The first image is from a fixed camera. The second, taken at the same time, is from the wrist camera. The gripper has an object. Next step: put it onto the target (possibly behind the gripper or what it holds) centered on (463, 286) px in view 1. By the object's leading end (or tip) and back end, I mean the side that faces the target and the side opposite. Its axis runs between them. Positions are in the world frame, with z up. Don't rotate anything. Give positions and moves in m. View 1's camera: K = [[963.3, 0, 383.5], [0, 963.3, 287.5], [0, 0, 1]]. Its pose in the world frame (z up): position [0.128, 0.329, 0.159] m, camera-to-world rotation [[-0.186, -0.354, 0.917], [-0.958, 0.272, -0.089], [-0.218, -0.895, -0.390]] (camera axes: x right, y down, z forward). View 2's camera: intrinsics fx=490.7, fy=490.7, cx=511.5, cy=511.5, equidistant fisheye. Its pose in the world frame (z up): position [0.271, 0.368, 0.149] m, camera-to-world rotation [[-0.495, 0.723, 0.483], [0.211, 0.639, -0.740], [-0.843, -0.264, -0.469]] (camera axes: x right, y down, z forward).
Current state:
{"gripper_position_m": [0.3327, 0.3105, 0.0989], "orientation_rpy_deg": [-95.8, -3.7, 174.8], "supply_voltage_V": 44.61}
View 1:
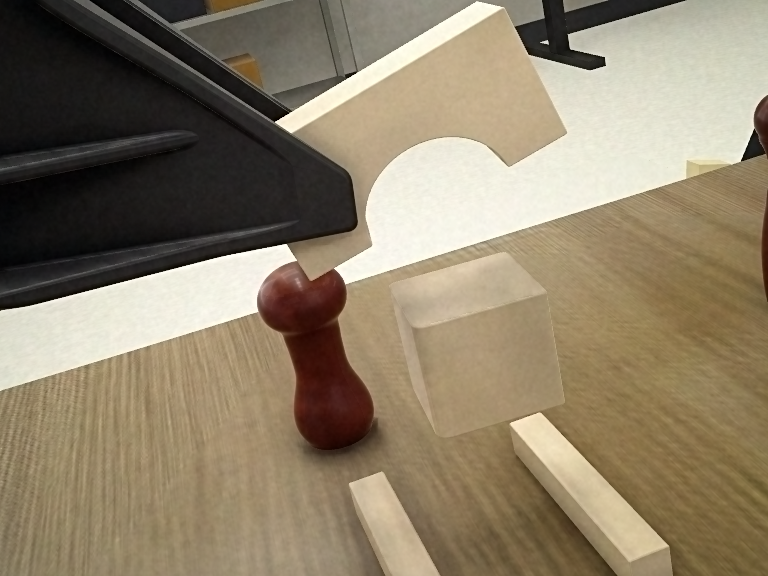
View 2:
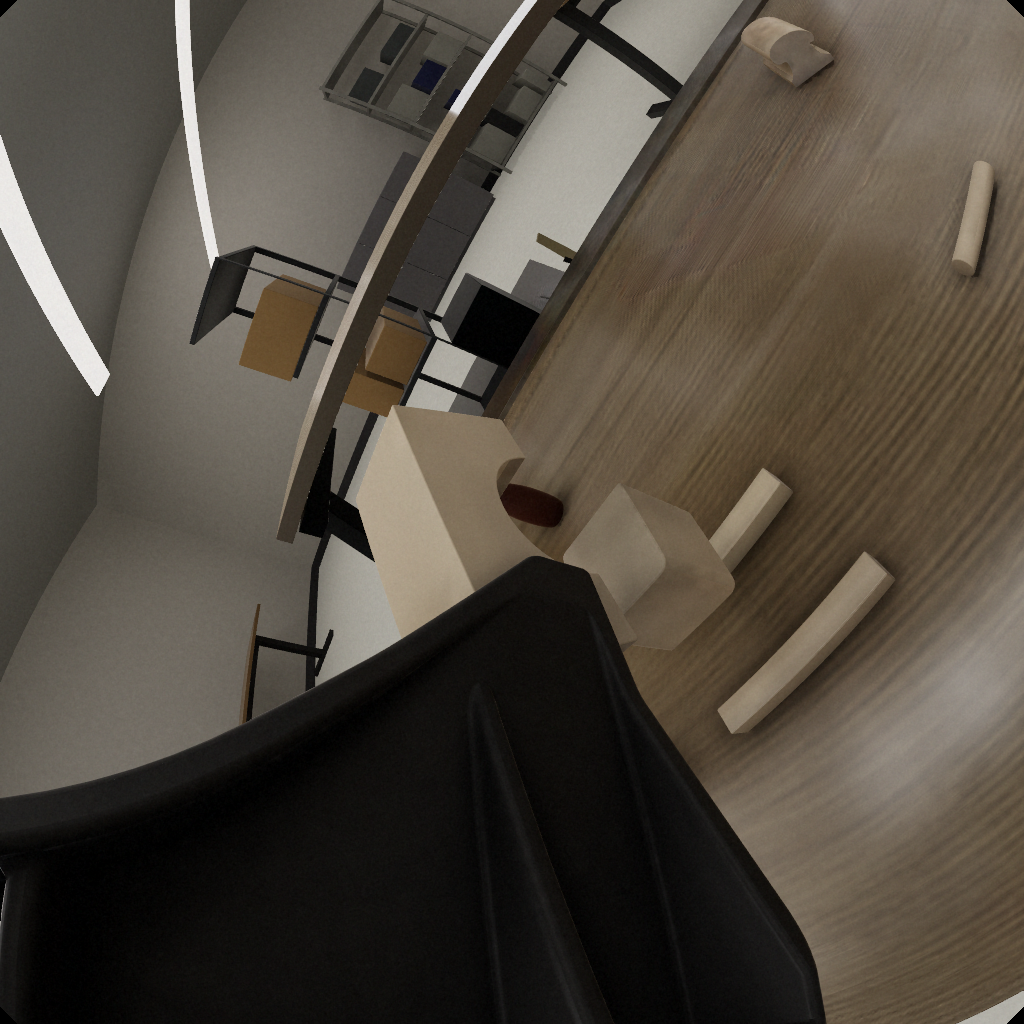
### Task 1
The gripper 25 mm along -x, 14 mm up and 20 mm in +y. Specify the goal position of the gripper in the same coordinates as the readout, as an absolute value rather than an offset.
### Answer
[0.3077, 0.3305, 0.1129]
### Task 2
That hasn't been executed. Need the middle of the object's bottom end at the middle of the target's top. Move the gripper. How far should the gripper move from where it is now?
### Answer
[-0.0033, -0.0027, -0.0228]
